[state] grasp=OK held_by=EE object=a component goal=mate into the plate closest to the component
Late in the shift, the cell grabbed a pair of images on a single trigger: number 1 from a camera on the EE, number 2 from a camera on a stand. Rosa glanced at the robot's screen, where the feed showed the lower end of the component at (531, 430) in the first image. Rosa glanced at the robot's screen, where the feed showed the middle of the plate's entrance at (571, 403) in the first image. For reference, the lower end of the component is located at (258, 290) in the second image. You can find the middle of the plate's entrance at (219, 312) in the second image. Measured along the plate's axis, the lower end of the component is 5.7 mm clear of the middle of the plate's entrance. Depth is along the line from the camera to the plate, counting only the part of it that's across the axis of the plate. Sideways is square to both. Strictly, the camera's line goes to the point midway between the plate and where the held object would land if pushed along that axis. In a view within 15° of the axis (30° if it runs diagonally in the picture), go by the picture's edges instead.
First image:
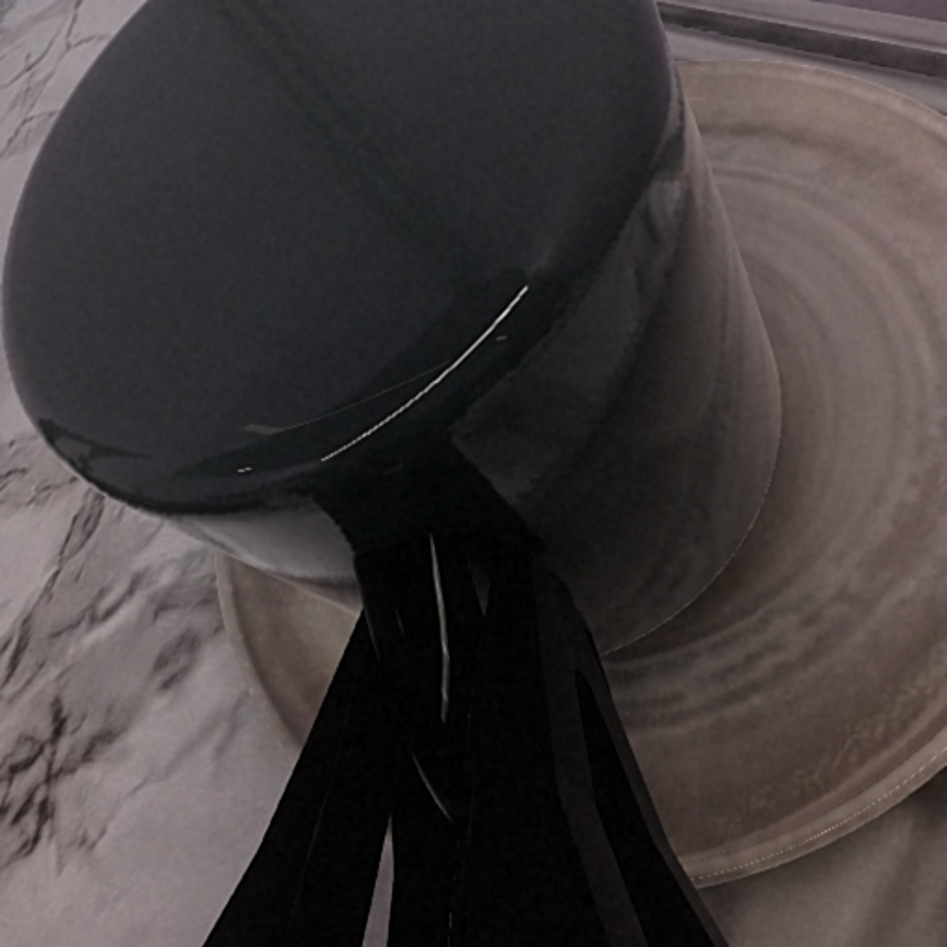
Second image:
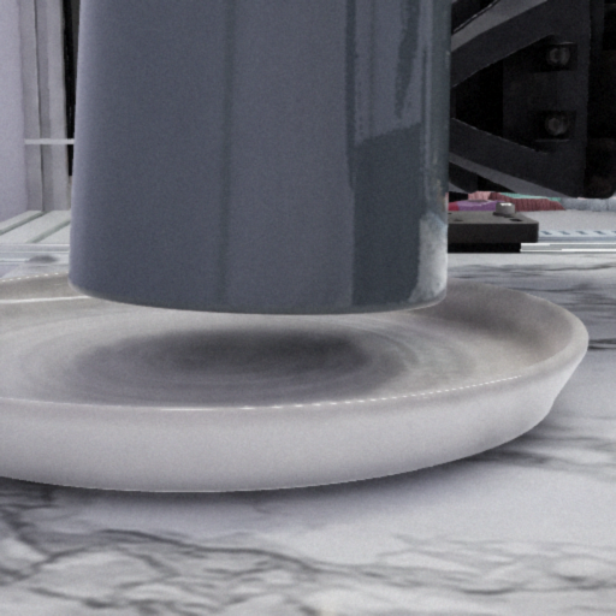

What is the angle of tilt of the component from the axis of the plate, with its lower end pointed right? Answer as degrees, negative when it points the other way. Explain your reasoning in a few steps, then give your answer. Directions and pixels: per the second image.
Lower end at (258, 290)
50 mm back along its center line: (264, 93)
If it were straight, that would be at (257, 93)
The difference has a component of 7.5 px right
At about 3.99 px/mm, that's 7.5 / 3.99 = 1.9 mm
Its back end leans asin(1.9 / 50) = 2° that way, so its lower end points left
=> -2
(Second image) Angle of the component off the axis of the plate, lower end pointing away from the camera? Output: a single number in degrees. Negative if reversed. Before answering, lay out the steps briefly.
If it were straight, the component would be seen about 80° from end-on
It's seen about 84° from end-on
Its back end leans 84 - 80 = 4° away from the camera, so its lower end points towards the camera
=> -4
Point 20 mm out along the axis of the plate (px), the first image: (536, 354)
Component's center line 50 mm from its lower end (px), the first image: (418, 305)
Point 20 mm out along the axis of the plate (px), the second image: (218, 235)
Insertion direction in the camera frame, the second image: [0.00, 0.98, 0.18]
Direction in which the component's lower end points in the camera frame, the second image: [-0.04, 0.99, 0.13]
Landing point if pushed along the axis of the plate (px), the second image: (258, 312)
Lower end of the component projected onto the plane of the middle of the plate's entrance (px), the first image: (541, 442)
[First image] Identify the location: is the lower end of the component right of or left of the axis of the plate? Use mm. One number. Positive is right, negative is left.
-9.7
